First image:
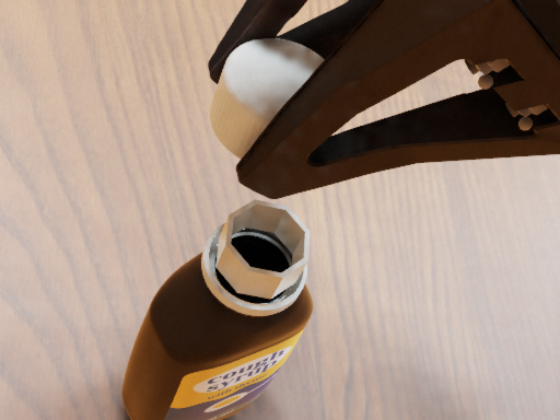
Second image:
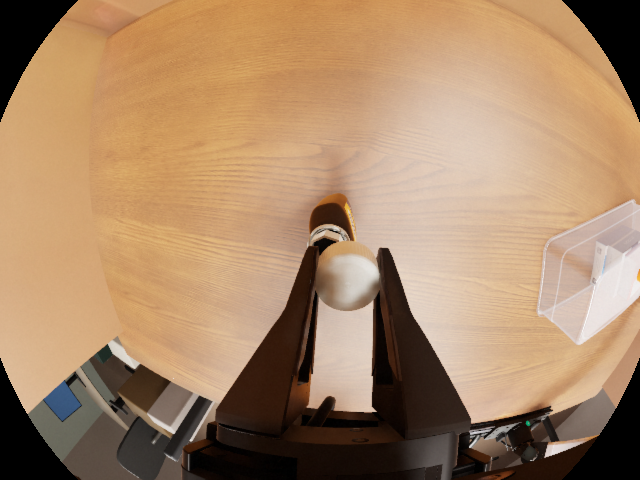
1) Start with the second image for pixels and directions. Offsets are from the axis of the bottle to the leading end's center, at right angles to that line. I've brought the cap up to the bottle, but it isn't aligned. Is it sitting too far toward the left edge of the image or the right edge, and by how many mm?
The right edge, 13.4 mm
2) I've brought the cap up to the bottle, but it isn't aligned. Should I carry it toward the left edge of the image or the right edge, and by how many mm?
The left edge, 13.4 mm
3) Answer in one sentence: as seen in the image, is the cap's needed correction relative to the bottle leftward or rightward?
Its needed correction is leftward.
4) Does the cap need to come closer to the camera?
No.
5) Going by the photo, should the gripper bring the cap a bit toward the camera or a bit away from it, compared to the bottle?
A bit away from the camera, 8.1 mm.
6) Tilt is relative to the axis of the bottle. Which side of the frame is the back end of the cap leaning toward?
Right
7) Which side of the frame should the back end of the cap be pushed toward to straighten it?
Left
